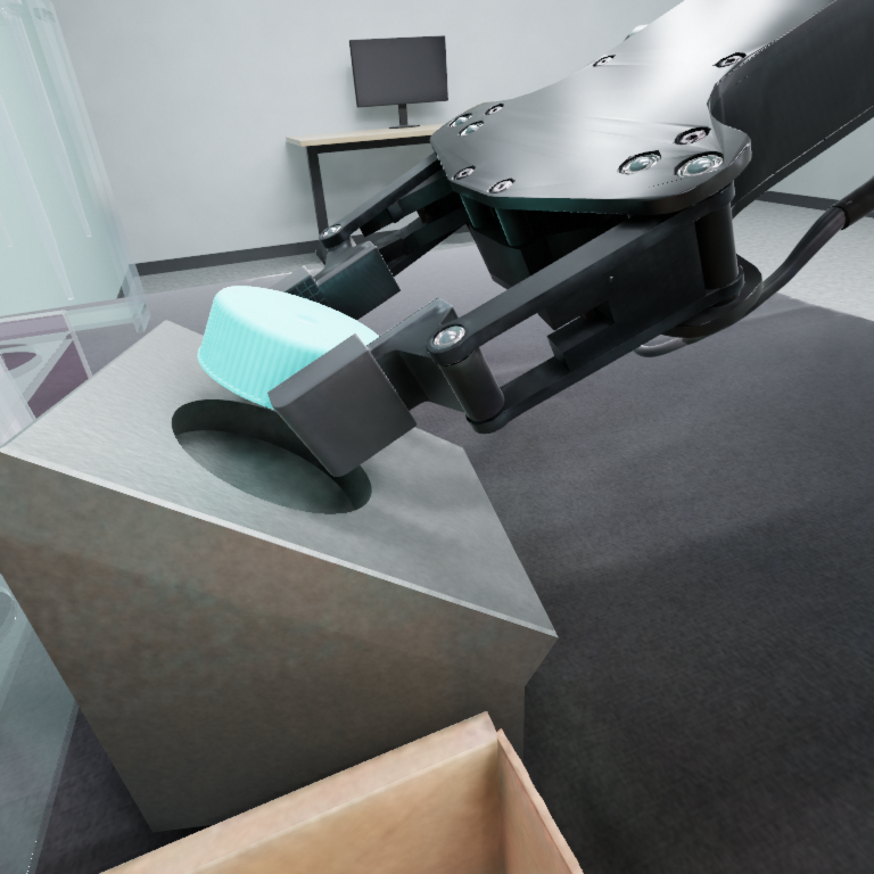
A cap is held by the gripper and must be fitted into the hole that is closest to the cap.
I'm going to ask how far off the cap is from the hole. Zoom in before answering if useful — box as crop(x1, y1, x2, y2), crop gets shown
crop(100, 230, 440, 570)
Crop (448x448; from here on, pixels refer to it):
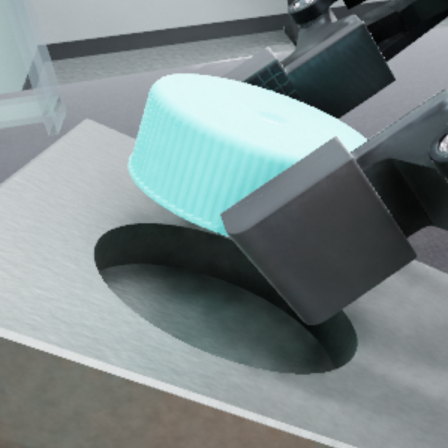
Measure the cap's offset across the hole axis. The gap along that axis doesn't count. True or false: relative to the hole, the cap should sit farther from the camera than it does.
False
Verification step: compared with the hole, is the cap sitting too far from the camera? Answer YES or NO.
YES
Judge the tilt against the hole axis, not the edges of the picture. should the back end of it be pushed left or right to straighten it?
right
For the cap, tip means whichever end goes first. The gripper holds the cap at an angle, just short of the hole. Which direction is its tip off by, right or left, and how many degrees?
Right, 6 degrees
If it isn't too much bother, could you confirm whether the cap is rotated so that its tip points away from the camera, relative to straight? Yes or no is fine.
Yes
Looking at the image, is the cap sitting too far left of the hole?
Yes
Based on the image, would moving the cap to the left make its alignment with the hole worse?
Yes
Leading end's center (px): (249, 195)
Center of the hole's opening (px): (234, 292)
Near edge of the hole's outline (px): (209, 353)
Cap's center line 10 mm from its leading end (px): (267, 134)
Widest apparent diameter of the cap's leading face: 240 px
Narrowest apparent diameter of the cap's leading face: 81 px
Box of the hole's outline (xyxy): [93, 223, 357, 373]
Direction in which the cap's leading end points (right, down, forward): [-0.37, 0.86, 0.36]
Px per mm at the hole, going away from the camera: 2.8
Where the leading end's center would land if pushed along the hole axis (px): (218, 262)
